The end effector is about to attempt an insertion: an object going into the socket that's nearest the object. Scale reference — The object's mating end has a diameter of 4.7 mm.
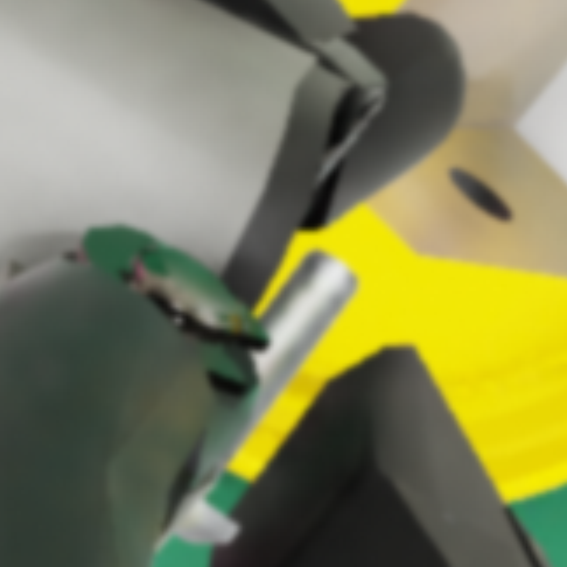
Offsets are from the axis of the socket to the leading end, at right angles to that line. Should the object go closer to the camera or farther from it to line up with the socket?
Farther

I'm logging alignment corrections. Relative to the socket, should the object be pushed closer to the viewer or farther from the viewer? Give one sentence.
It should be pushed farther from the viewer.

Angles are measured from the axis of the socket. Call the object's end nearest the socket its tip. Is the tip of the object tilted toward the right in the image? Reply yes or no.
no

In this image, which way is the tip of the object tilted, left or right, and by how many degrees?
Left, 3 degrees

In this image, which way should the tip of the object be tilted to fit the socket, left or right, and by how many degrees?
Right, 3 degrees

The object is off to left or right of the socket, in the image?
Left
